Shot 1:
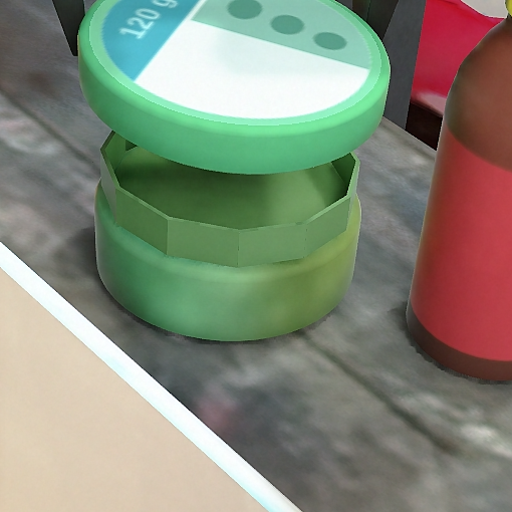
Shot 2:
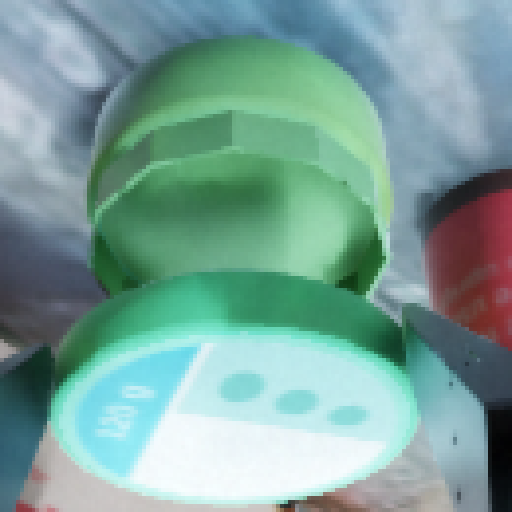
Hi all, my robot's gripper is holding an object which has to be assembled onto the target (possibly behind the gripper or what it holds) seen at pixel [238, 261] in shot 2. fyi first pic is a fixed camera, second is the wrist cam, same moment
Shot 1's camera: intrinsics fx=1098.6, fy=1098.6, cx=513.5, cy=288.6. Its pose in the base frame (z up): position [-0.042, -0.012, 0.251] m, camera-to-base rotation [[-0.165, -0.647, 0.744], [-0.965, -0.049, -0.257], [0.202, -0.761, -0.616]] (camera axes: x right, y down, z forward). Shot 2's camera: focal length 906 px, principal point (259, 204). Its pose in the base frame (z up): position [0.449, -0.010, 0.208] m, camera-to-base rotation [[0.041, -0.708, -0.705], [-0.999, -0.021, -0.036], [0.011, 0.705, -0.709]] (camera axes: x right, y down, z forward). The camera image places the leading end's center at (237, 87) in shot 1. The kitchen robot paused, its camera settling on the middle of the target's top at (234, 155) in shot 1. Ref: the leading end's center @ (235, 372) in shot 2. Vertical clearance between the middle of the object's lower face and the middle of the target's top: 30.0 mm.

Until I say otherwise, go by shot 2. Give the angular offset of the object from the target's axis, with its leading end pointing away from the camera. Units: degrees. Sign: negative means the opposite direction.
-3.2
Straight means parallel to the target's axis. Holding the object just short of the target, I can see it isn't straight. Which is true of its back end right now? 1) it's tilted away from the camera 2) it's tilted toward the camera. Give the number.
1
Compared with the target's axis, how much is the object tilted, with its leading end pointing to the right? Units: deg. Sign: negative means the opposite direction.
-0.9
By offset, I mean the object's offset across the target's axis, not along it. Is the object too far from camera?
Yes
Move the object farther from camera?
No
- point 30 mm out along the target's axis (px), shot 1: (239, 74)
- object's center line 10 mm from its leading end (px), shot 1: (239, 59)
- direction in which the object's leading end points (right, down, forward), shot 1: [-0.23, 0.72, 0.65]
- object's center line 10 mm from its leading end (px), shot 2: (235, 408)
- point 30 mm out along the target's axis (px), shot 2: (237, 353)
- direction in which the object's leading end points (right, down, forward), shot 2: [-0.02, -0.74, 0.67]
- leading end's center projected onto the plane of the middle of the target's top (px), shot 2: (236, 281)
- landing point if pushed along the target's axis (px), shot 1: (232, 169)
